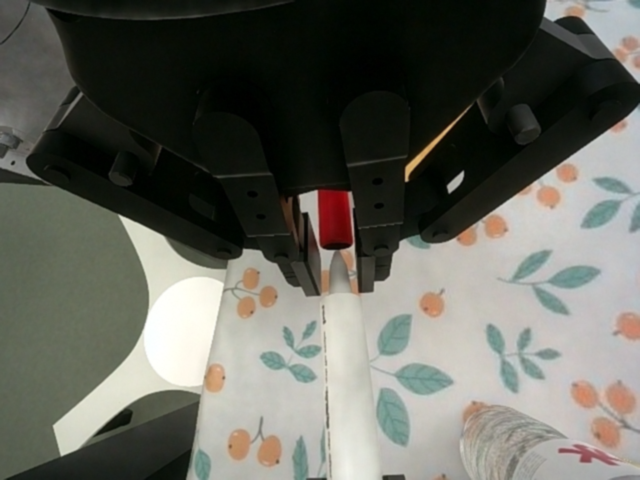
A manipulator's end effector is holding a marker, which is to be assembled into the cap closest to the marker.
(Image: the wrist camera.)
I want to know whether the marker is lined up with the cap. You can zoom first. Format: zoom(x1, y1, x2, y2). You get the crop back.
zoom(290, 220, 390, 320)
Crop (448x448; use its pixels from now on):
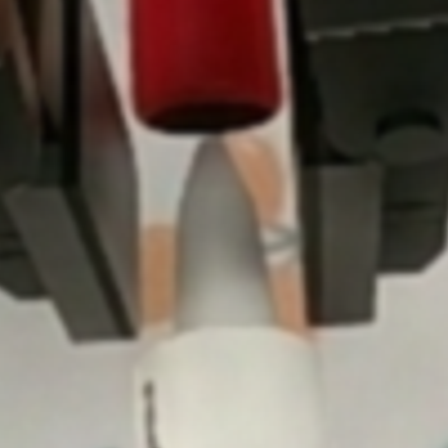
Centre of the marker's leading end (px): [211, 144]
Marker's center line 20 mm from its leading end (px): [224, 311]
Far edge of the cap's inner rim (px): [210, 134]
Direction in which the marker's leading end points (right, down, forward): [-0.03, -0.79, 0.61]
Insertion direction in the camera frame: [-0.05, -0.96, 0.28]
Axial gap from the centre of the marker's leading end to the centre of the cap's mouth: 3.0 mm
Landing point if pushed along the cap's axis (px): [209, 117]
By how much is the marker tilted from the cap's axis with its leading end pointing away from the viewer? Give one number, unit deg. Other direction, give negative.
21
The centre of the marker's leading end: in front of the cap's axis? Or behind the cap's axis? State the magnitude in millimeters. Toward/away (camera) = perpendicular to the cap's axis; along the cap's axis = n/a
0.5 mm in front
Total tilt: 21 degrees
